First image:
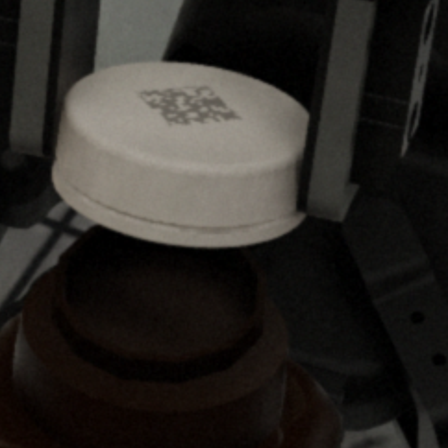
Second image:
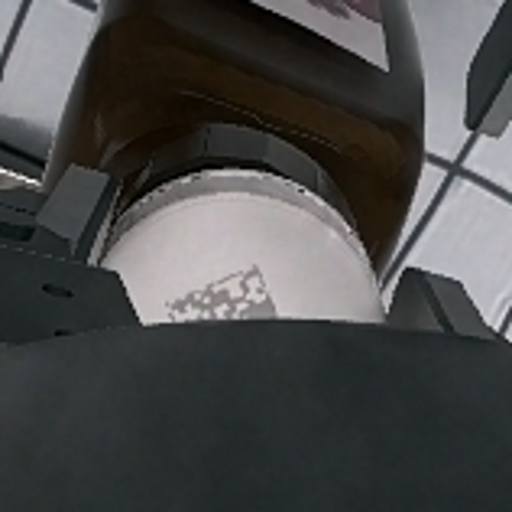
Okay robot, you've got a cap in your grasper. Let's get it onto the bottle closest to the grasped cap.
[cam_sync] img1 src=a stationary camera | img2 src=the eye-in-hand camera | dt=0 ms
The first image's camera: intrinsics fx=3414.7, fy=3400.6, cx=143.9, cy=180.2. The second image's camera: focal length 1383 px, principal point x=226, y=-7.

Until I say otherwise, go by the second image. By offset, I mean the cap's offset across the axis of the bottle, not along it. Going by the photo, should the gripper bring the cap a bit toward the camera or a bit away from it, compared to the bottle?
A bit away from the camera, 2 mm.
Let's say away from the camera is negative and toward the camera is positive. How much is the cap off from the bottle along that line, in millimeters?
+2 mm
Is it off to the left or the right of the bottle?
right
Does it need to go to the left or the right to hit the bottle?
left
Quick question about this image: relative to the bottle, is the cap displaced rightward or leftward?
It's displaced rightward.
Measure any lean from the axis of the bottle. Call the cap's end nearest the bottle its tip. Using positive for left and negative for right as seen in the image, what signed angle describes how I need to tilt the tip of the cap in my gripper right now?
-3°
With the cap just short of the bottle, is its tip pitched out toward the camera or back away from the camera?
Back away from the camera
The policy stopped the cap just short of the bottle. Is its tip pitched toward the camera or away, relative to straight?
Its tip is pitched away from the camera.
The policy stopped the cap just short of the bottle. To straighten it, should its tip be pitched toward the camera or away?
Its tip should be pitched toward the camera.
